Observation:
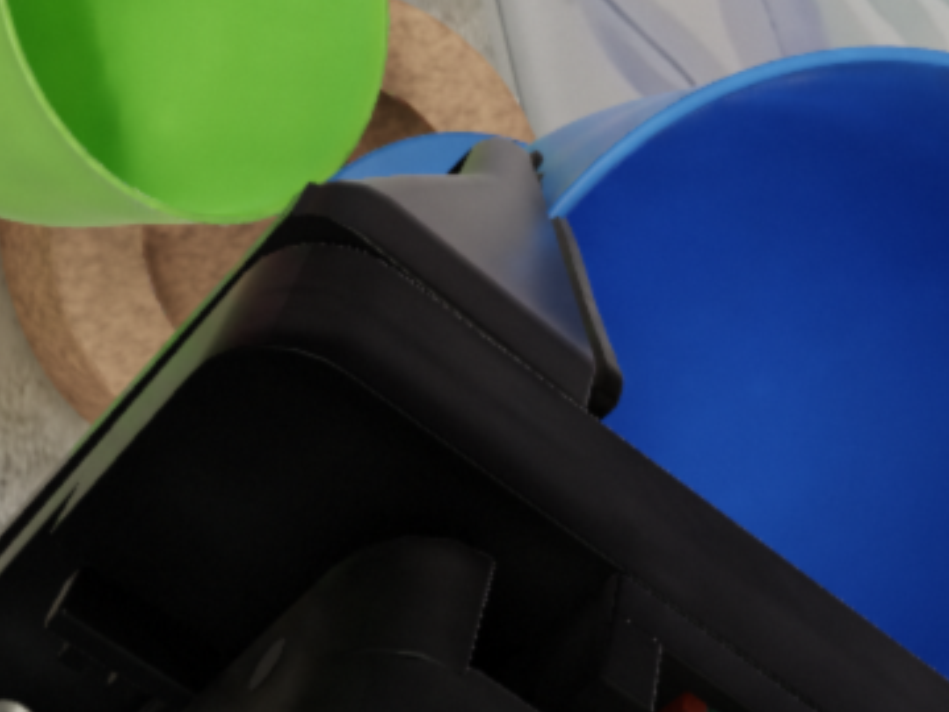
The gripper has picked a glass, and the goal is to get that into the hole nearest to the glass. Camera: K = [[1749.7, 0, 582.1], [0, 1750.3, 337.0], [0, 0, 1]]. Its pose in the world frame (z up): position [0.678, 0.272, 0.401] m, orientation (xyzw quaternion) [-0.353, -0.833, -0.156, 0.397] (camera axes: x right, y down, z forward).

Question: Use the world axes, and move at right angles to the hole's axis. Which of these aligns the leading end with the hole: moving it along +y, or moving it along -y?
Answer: -y
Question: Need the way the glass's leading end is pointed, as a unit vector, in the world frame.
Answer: [-0.45, 0.31, -0.83]
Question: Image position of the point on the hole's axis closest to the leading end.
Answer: x=373, y=283
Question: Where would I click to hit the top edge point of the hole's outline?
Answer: x=306, y=68
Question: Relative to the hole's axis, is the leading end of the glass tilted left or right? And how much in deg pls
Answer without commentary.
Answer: 3.4° left
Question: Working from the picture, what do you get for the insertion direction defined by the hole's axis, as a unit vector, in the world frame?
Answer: [-0.52, 0.31, -0.80]
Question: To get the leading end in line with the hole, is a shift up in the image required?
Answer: yes
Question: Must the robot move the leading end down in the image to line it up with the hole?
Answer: no
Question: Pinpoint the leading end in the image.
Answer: x=460, y=342
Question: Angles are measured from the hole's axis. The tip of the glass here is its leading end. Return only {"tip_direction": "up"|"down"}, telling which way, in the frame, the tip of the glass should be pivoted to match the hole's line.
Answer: {"tip_direction": "up"}
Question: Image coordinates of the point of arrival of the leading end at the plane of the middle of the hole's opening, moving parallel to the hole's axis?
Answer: x=375, y=277
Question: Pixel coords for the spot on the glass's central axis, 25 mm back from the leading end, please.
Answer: x=495, y=355
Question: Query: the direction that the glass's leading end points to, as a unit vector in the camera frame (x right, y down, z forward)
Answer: [-0.30, -0.08, 0.95]
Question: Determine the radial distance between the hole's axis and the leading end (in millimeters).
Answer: 19.0
